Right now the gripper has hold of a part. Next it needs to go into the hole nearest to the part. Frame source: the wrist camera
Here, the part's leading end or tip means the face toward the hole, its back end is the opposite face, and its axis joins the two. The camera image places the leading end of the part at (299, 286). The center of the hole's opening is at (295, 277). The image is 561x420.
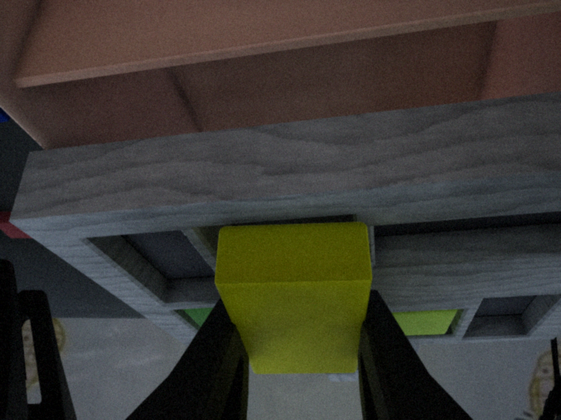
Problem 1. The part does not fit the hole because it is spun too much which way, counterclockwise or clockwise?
clockwise
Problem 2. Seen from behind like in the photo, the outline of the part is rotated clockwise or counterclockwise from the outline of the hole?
clockwise
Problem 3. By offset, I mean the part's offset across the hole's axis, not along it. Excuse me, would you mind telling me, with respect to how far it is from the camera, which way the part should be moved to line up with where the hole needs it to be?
Farther from the camera
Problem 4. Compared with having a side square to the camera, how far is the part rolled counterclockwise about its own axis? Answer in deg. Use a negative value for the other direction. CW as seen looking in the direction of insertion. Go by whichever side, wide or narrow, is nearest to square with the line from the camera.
2
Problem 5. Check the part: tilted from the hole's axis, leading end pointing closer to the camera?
no
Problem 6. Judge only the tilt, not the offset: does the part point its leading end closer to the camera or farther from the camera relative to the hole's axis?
farther
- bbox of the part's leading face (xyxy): [218, 218, 367, 330]
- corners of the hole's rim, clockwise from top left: (193, 227), (355, 214), (365, 311), (259, 316)
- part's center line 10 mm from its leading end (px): (299, 325)
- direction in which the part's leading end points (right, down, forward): [0.01, -0.83, 0.55]
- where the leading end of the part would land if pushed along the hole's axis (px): (298, 273)
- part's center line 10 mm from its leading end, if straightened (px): (299, 327)
